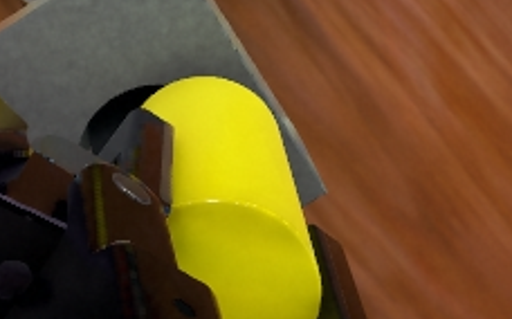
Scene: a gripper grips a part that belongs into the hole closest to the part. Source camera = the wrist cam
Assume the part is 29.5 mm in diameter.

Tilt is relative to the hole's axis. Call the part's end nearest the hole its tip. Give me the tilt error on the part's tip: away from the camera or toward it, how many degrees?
Toward the camera, 5°

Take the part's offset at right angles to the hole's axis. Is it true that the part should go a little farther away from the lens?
Yes

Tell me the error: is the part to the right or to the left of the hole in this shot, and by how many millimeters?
To the right, 8.7 millimeters

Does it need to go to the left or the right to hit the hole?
left

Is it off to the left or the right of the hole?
right
